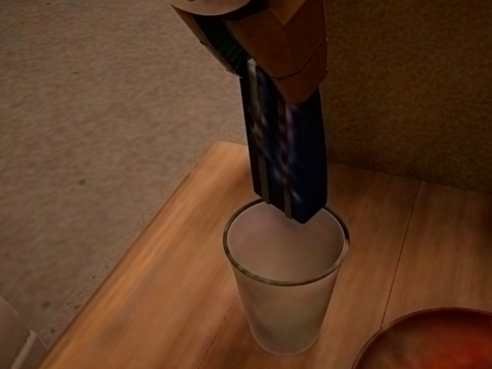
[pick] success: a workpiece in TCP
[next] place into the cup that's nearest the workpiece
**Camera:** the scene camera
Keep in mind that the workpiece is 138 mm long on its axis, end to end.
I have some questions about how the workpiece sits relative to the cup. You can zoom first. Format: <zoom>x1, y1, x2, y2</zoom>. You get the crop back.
<zoom>190, 20, 470, 300</zoom>
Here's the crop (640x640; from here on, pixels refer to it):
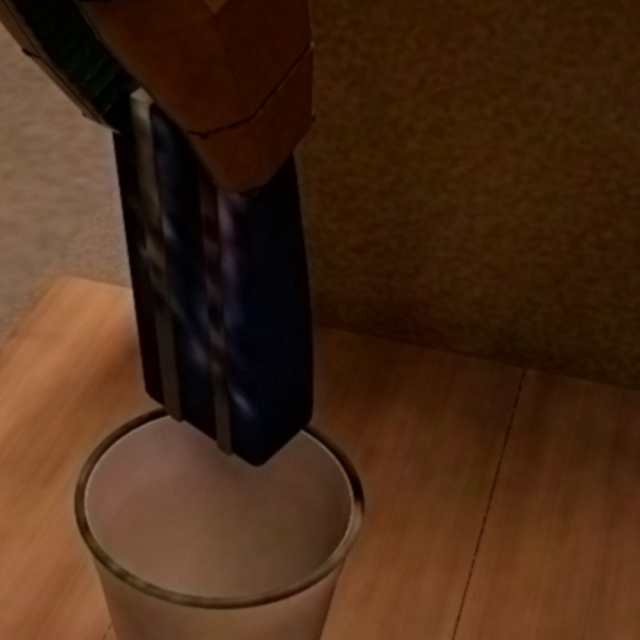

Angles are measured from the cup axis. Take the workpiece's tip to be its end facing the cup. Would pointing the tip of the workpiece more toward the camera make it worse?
No

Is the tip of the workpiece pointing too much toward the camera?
No

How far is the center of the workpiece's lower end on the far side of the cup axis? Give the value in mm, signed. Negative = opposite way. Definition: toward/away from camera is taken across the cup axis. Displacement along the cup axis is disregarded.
20.5

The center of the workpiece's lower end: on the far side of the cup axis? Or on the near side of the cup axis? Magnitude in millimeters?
20.5 mm to the far side

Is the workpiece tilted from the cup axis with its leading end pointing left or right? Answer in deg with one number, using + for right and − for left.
3

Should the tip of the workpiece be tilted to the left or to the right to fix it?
The tip should be tilted to the left.
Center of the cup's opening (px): (218, 491)
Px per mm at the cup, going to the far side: 2.0
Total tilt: 8 degrees
